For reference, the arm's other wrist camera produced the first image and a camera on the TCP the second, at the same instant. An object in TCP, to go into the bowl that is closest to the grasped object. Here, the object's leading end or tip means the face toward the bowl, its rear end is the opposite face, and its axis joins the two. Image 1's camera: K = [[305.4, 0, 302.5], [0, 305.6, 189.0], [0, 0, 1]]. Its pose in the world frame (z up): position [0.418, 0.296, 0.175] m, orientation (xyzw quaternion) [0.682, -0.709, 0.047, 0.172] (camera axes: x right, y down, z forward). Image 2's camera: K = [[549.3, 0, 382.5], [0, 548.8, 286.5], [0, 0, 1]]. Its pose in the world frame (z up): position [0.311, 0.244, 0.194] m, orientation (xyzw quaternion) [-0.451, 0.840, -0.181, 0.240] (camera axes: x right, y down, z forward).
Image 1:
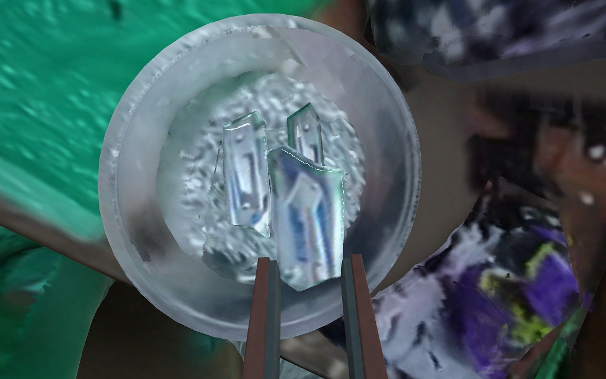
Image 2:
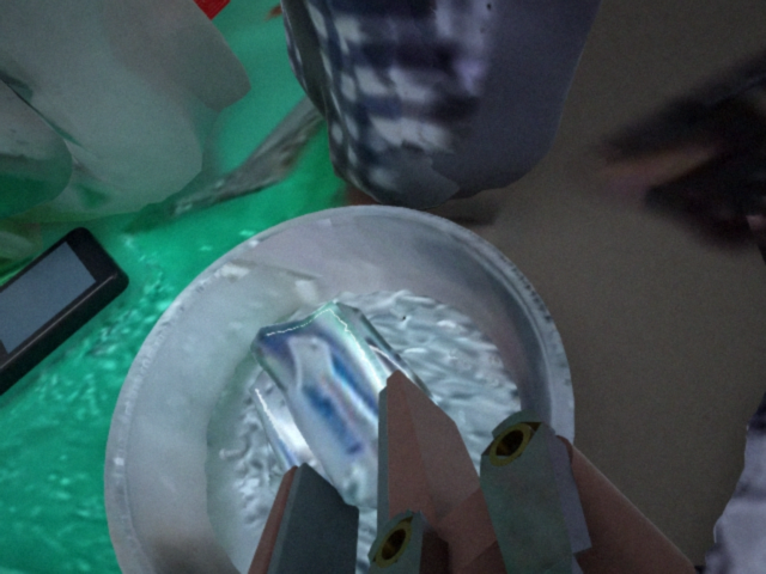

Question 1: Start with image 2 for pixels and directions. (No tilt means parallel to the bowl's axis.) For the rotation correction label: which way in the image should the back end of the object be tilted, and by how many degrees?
Right, 14°
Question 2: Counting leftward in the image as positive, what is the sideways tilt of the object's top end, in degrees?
14°
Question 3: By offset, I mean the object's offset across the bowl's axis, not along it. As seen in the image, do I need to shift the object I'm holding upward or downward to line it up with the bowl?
upward
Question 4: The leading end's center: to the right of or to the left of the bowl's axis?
right
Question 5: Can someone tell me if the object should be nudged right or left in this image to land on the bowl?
It should be nudged left.
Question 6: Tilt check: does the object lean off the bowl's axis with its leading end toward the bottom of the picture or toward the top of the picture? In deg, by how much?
up, 9°
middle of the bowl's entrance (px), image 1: [285, 191]
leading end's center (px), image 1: [307, 231]
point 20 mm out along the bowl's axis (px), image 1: [298, 200]
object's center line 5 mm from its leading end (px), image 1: [307, 235]
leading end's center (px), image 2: [347, 409]
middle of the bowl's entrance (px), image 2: [321, 394]
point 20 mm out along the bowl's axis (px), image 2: [297, 367]
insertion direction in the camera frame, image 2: [0.24, 0.52, 0.82]
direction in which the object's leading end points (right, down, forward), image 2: [0.47, 0.33, 0.82]
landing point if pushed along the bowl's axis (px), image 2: [360, 424]
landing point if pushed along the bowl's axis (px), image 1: [298, 222]
